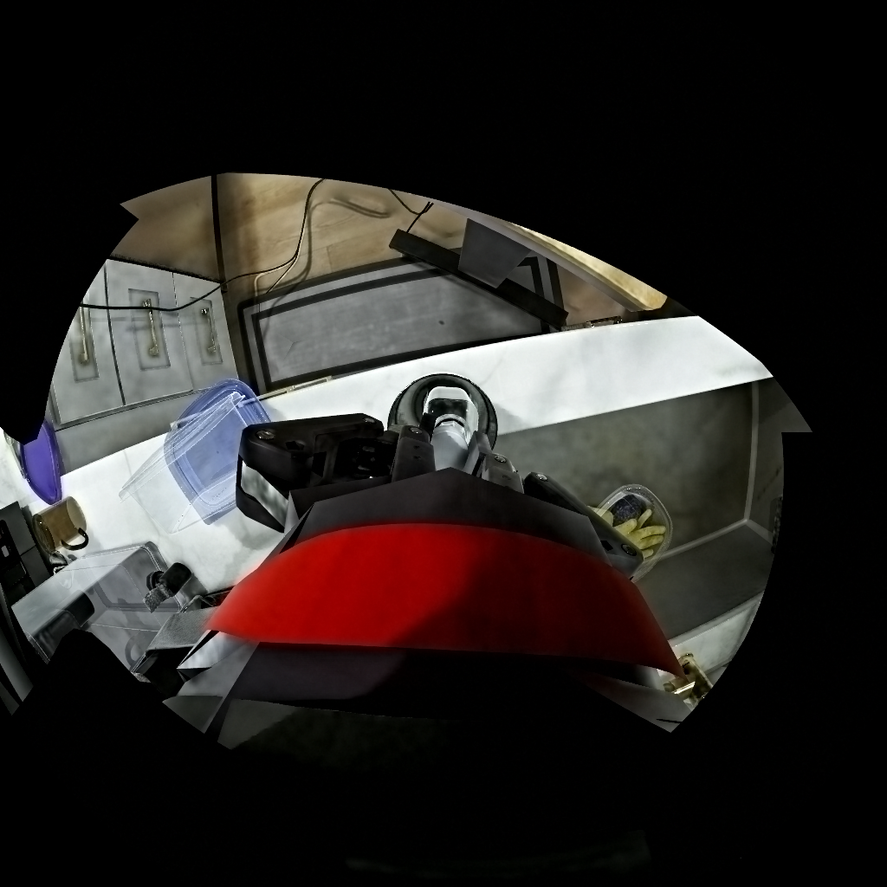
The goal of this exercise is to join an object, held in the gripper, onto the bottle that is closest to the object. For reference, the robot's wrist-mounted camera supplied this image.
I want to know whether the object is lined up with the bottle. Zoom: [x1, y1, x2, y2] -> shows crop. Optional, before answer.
[390, 390, 490, 490]
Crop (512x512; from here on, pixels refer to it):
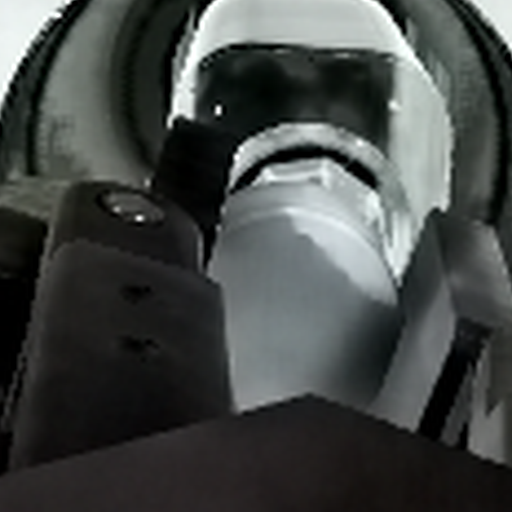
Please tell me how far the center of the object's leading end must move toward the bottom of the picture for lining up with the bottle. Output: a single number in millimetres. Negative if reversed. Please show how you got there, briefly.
Leading end at [282, 286], bottle at [309, 256]
Gap along the axis ≈ 3.4 mm
Pushed straight on, it lands at [282, 278]
Its miss has a component of 22.1 px toward the bottom of the picture
Scale that way ≈ 8.9 px/mm
Offset = 22.1 / 8.9 = 2.5 mm
Answer: -2.5
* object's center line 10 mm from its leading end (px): [284, 307]
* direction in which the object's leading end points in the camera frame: [-0.01, -0.21, 0.98]
